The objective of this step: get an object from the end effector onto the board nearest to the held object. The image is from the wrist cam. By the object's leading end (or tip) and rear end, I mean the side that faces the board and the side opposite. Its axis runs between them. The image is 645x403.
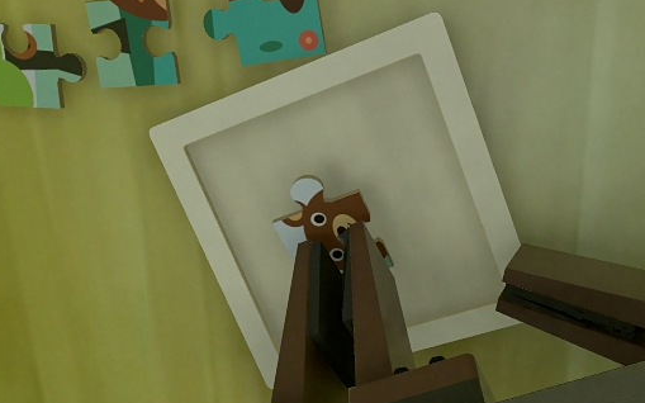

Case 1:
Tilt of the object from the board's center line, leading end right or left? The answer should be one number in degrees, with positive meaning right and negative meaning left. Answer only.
-9
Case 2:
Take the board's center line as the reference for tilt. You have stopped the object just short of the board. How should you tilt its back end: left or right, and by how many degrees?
Left, 9°
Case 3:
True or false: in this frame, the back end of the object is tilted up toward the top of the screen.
False
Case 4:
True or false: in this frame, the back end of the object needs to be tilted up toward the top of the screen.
True
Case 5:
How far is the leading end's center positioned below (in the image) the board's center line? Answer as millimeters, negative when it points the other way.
0.9
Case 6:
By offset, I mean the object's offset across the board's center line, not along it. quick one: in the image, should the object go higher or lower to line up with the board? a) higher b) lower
a
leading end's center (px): (334, 241)
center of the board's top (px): (345, 220)
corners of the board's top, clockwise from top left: (185, 144), (420, 51), (508, 296), (283, 359)
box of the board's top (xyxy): [185, 51, 508, 359]
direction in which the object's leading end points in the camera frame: [0.00, -0.46, 0.89]
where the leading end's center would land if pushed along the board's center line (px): (346, 222)
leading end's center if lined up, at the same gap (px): (333, 238)
